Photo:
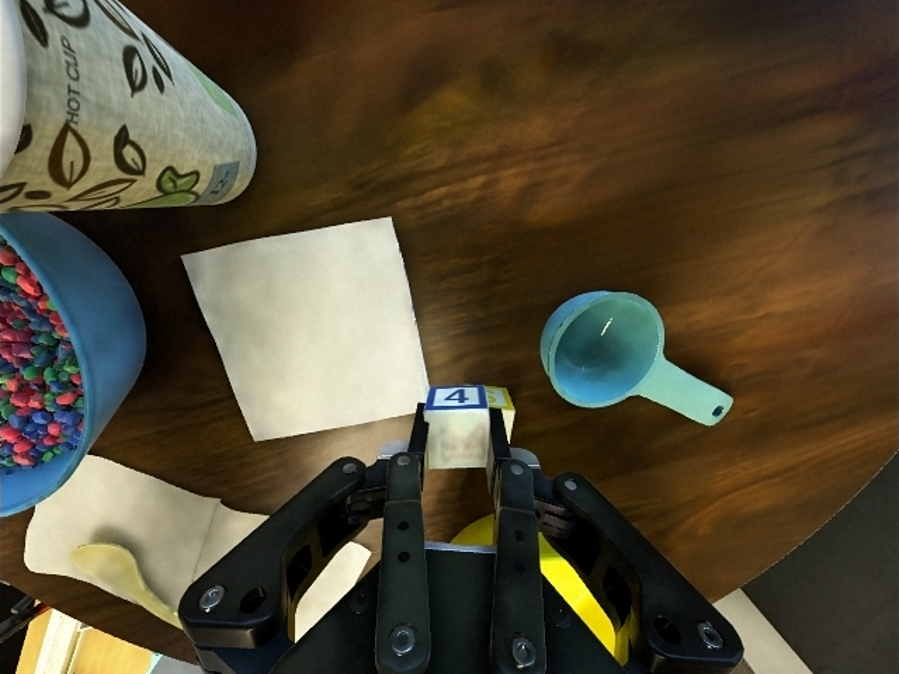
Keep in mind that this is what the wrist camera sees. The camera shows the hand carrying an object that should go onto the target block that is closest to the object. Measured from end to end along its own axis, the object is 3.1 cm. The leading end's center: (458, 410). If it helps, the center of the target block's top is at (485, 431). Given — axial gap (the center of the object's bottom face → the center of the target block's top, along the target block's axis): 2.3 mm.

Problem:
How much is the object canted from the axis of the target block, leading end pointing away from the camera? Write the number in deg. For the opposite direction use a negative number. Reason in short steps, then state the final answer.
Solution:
If it were straight, the object would be seen about 29° from end-on
It's seen about 25° from end-on
Its rear end leans 29 - 25 = 4° toward the camera, so its leading end points away from the camera
So: +4
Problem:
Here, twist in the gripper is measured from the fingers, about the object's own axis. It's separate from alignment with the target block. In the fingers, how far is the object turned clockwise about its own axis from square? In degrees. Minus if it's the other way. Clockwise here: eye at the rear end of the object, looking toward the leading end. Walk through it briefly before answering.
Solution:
Across its leading end, its midline runs from (431, 412) to (486, 409)
Square in the fingers, that would run from (431, 408) to (485, 412)
So it's rolled about 8° counterclockwise
So: -8
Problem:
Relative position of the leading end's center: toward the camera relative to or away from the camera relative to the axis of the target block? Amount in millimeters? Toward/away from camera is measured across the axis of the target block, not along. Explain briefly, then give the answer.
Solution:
Leading end at (458, 410), target block at (485, 431)
Gap along the axis ≈ 2.3 mm
Pushed straight on, it lands at (458, 408)
Its miss has a component of 25.6 px toward the camera
Scale that way ≈ 1.58 px/mm
Offset = 25.6 / 1.58 = 16.2 mm
So: 16.2 mm toward
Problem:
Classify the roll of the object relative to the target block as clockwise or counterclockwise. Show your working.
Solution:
Across its leading end, its midline runs from (431, 412) to (486, 409)
Matched to the target block, that would run from (431, 408) to (485, 413)
So it's rolled about 10° counterclockwise
So: Counterclockwise
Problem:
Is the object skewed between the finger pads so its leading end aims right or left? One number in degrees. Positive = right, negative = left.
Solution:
0
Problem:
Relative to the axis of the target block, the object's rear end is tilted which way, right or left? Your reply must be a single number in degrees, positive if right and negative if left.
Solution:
-1
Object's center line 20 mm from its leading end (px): (458, 428)
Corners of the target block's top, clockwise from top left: (462, 405), (515, 410), (507, 456), (456, 451)
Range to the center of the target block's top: 19.8 cm
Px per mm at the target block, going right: 1.8
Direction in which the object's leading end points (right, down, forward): [0.03, -0.21, 0.98]
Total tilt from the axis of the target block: 5°
